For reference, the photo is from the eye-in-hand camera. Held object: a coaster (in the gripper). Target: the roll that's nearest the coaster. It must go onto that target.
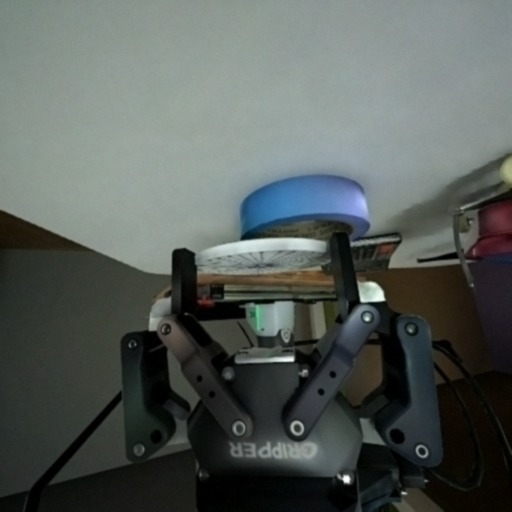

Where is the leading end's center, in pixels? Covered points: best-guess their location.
[263, 256]
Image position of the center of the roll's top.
[301, 238]
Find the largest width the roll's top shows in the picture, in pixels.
130
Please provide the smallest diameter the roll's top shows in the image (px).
37
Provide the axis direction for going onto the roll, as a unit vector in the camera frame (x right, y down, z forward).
[-0.05, -0.97, 0.22]
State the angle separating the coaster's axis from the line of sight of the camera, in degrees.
79
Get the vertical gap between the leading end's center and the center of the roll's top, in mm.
13.2
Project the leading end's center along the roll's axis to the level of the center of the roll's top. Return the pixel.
[262, 239]
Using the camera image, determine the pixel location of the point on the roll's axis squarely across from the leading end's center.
[303, 254]
